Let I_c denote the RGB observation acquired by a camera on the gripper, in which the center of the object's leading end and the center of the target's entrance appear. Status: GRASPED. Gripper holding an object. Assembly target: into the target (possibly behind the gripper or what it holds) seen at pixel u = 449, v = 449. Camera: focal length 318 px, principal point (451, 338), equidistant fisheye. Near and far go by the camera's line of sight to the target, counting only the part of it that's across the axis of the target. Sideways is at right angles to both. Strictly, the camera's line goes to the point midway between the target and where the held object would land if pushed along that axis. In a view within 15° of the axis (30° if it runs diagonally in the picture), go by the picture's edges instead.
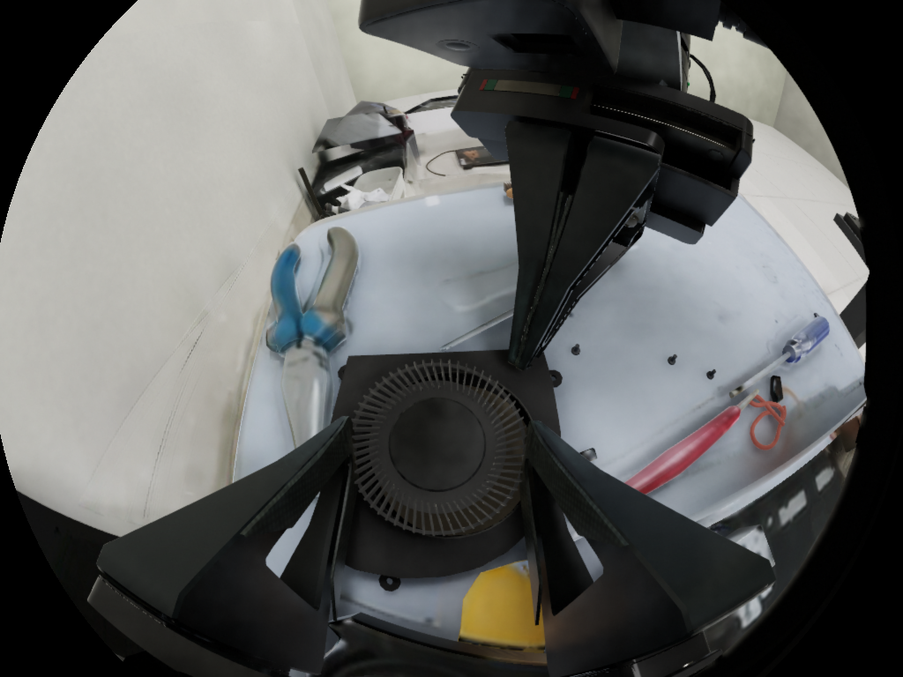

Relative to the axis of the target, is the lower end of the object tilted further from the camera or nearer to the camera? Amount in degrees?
Further, 10°
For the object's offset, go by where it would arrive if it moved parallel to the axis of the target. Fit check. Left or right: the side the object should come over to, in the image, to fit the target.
Right
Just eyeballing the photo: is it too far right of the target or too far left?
It's too far left.
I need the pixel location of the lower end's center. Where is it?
(437, 445)
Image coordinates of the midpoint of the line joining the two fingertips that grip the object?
(437, 438)
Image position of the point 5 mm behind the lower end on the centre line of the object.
(437, 443)
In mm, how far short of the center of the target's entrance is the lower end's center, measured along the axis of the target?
5.9 mm
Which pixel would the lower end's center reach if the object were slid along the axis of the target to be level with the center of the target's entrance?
(440, 450)
